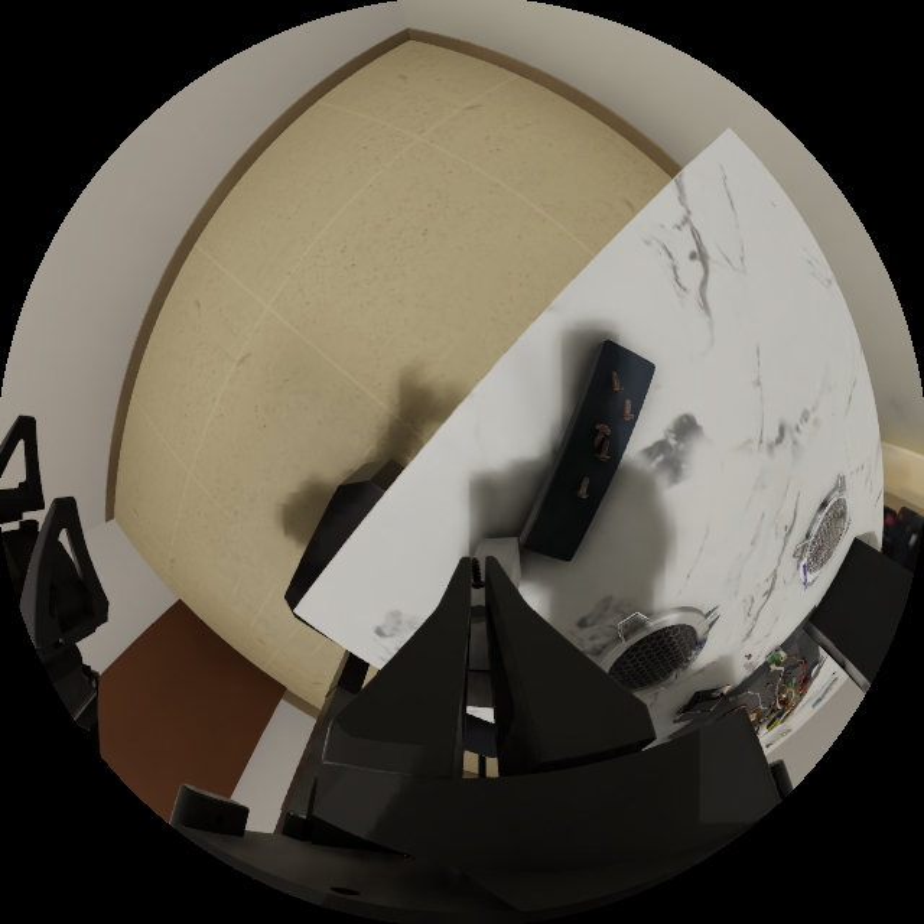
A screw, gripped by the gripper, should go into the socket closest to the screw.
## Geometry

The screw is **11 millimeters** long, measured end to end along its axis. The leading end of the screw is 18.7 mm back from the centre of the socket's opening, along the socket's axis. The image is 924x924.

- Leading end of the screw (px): (478, 587)
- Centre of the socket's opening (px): (475, 613)
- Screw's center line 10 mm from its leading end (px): (474, 561)
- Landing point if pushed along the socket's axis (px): (484, 624)
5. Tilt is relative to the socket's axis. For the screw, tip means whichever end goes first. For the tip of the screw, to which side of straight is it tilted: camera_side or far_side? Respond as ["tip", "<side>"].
["tip", "camera_side"]
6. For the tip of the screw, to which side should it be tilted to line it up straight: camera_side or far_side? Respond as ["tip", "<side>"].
["tip", "far_side"]
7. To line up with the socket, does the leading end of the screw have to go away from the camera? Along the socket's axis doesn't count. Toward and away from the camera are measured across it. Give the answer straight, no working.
Yes
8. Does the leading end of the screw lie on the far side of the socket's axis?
No
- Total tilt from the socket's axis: 20°
